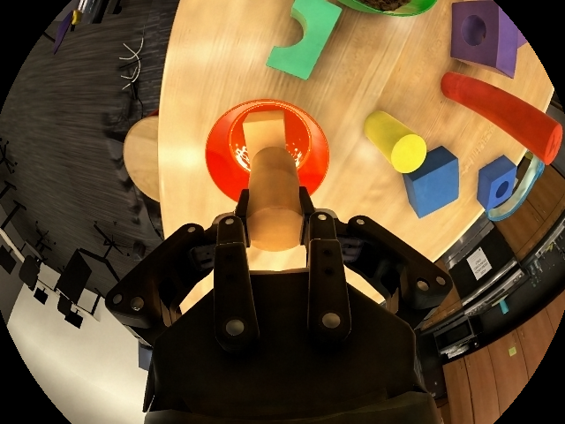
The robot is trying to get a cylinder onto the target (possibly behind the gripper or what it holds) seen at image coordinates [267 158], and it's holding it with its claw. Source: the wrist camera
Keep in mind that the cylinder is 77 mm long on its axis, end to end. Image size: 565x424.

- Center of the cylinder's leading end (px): (273, 166)
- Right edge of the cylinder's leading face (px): (295, 168)
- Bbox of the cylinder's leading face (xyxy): [251, 146, 295, 184]
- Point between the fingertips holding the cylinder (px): (274, 199)
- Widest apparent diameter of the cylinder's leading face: 44 px
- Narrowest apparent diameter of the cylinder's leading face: 38 px
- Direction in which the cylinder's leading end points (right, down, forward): [-0.06, -0.66, 0.75]
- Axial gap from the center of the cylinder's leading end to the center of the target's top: 23.7 mm
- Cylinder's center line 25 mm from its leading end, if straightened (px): (272, 182)
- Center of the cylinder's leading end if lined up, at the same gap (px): (265, 170)
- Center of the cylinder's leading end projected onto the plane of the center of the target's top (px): (274, 154)
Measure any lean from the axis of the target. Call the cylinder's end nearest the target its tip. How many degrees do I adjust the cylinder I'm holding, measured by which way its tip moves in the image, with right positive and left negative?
4°
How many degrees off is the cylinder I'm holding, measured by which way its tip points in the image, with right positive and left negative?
-4°
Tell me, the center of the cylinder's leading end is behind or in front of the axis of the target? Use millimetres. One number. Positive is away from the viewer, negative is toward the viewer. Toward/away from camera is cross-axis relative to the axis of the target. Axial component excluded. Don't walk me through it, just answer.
-5.4
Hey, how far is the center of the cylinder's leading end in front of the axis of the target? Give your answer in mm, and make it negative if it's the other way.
5.4
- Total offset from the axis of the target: 8.6 mm
